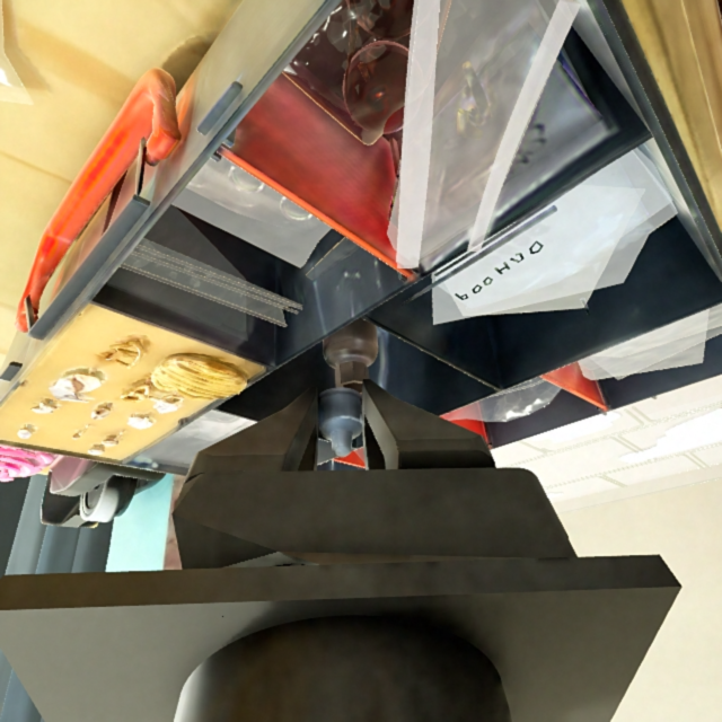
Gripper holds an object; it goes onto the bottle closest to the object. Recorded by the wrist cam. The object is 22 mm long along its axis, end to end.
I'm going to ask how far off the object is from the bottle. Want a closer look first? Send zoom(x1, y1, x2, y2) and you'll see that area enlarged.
zoom(260, 350, 390, 480)
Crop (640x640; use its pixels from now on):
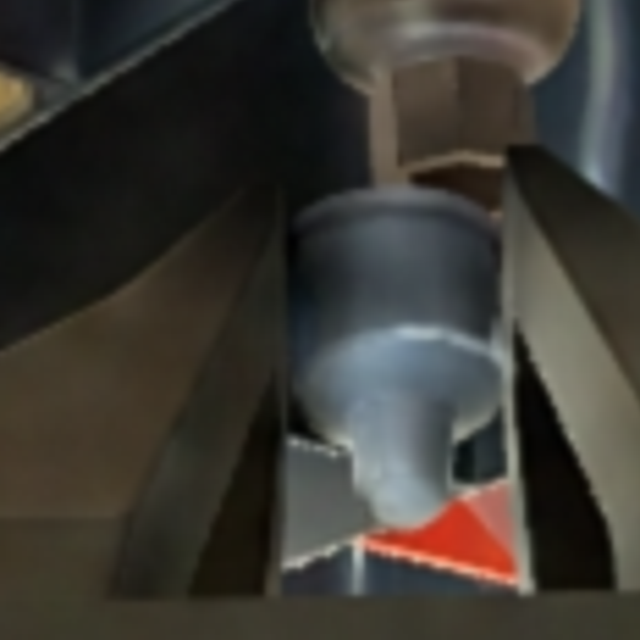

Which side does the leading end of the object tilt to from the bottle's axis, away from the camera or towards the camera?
away

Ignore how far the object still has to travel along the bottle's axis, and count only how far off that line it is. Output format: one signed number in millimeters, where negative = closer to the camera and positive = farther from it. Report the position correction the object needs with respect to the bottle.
3

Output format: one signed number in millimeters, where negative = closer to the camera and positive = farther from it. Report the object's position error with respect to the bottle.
-3

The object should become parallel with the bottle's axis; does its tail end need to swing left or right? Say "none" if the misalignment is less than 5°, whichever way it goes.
none
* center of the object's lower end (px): (389, 249)
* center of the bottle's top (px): (458, 191)
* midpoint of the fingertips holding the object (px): (394, 241)
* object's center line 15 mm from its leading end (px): (399, 425)

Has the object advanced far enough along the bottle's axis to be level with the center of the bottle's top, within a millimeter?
no
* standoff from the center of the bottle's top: 6 mm
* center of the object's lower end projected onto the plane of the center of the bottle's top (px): (386, 178)
